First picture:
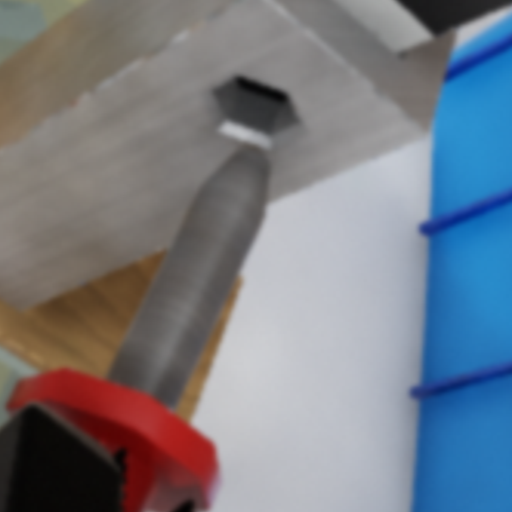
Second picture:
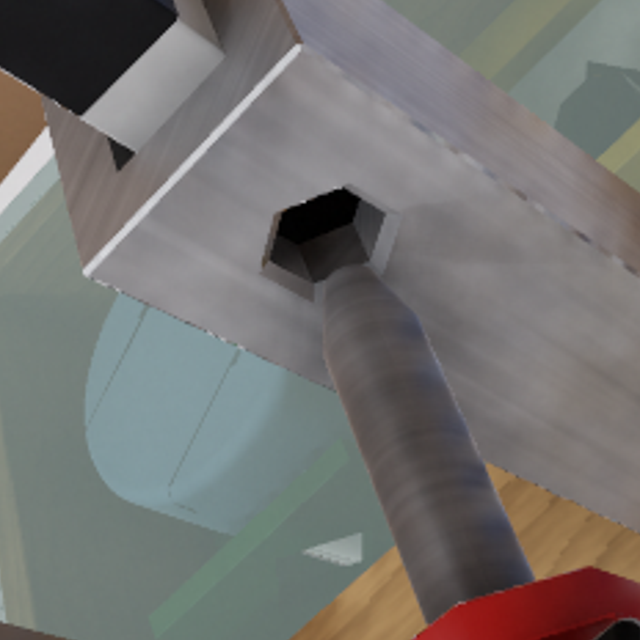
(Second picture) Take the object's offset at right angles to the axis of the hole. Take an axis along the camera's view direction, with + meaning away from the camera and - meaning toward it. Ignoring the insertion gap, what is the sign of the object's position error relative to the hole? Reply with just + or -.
-

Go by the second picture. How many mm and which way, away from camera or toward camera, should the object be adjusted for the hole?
1.6 mm away from the camera.

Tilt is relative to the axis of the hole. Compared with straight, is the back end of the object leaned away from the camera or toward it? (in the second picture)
Away from the camera
